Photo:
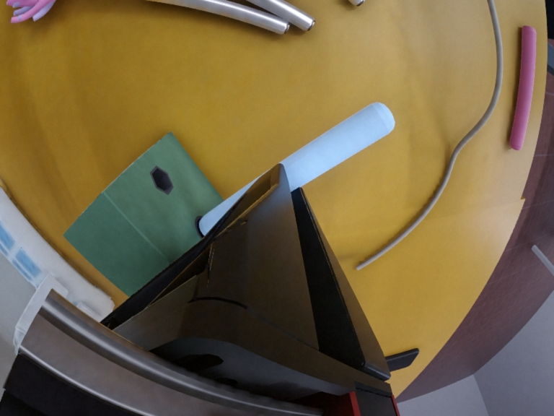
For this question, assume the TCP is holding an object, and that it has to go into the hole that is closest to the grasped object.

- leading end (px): (207, 229)
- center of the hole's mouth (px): (205, 230)
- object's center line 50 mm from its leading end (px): (282, 179)
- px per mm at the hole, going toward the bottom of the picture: 1.9
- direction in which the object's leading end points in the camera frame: [-0.78, 0.47, 0.41]
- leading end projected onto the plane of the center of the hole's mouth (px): (203, 230)
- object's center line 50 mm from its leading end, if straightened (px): (290, 184)

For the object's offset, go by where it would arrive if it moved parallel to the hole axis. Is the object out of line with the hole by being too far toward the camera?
Yes

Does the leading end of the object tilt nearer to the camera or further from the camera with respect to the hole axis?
further

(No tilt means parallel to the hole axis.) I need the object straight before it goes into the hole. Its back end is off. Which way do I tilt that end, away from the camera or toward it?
Away from the camera.
